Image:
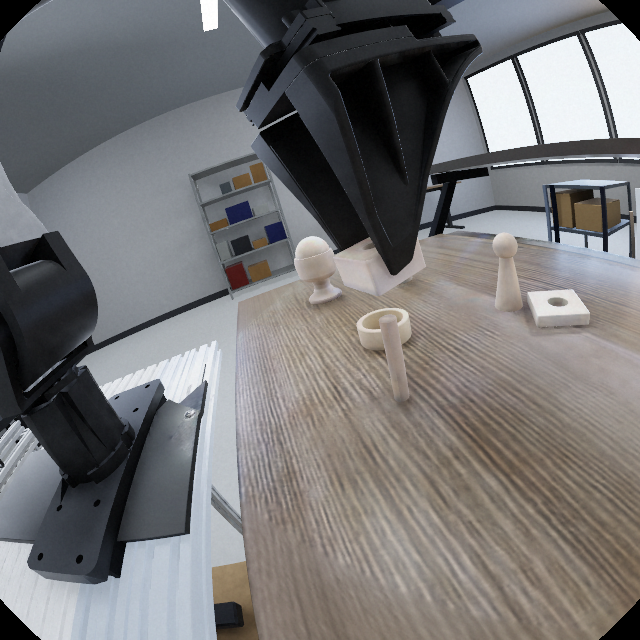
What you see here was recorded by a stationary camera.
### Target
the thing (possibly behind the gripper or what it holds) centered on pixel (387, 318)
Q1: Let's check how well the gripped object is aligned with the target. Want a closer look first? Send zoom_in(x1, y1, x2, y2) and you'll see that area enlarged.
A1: zoom_in(340, 230, 460, 350)
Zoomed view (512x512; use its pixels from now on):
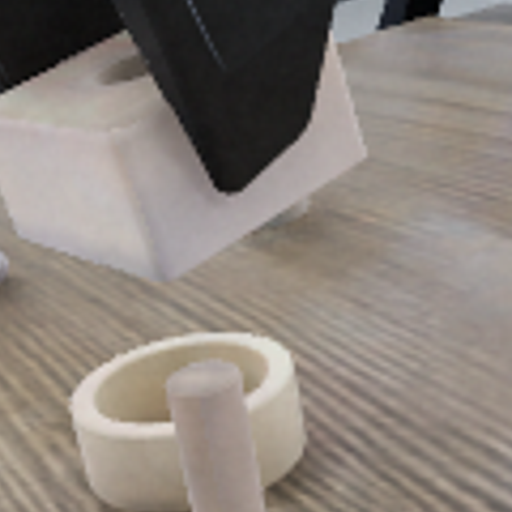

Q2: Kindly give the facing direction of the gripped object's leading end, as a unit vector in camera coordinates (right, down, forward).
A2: [0.38, 0.83, 0.41]

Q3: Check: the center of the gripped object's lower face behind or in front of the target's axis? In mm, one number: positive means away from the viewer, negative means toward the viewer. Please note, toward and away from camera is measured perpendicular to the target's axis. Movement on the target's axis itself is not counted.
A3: 0.7

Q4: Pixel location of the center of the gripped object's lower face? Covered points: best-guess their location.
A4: (185, 197)

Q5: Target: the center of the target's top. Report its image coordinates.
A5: (202, 375)

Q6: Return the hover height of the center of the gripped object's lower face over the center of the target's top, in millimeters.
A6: 20.5 mm

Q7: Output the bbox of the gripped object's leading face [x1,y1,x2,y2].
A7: [11, 130, 372, 286]

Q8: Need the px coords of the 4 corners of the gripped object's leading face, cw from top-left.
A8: (11, 238), (199, 130), (372, 155), (166, 286)

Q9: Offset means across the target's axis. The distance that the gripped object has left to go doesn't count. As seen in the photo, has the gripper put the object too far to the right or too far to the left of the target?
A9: It has put it too far to the right.

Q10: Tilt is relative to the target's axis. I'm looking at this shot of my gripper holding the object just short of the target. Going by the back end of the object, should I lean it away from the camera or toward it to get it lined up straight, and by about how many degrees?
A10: Away from the camera, 5°

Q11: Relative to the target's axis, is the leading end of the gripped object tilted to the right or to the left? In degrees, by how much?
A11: Right, 6°

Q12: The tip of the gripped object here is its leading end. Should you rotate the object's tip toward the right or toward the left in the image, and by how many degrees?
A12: Toward the left, 6°

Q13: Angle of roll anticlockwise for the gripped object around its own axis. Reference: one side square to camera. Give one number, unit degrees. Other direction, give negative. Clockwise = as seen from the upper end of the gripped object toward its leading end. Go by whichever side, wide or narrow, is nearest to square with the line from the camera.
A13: 32

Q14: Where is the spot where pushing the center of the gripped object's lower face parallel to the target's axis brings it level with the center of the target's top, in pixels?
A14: (222, 368)

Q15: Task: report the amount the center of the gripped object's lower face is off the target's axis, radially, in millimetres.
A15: 2.5 mm
